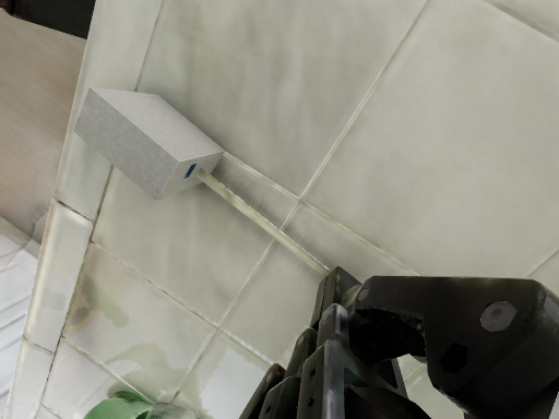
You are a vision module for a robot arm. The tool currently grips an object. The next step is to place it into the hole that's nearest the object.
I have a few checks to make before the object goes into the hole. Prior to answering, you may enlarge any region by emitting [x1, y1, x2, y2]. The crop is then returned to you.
[160, 130, 270, 240]
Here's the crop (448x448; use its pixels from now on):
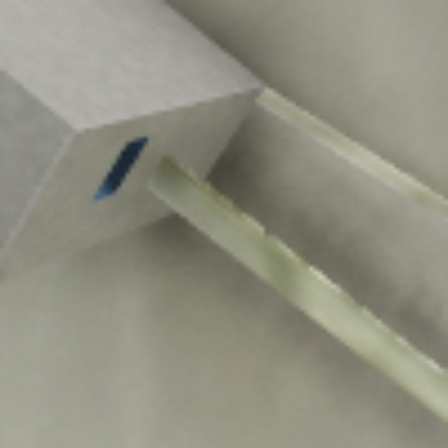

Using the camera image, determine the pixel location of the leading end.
(157, 170)

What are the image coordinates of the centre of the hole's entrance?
(121, 168)

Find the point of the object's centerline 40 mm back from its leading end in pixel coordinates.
(410, 370)

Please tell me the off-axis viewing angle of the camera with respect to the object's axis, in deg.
74.5°

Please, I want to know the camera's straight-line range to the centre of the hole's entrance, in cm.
14.5 cm

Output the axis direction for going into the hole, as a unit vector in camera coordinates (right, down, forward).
[-0.77, -0.64, 0.02]

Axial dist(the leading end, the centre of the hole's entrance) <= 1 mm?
yes

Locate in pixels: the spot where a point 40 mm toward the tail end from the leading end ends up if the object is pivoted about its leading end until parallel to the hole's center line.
(405, 376)

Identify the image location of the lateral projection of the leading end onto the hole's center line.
(124, 171)

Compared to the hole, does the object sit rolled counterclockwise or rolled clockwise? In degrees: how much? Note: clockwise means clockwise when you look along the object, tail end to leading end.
Hard to tell from this view: somewhere between 44.0° clockwise and 5.0° counterclockwise. A closer look or another angle would help.

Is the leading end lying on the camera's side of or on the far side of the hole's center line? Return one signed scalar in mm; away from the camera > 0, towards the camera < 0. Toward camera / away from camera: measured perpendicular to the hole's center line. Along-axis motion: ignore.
8.6

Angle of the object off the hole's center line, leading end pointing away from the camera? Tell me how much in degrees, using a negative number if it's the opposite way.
-2.1

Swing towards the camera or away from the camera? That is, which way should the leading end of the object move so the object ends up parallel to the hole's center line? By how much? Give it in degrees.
away, 2.1°
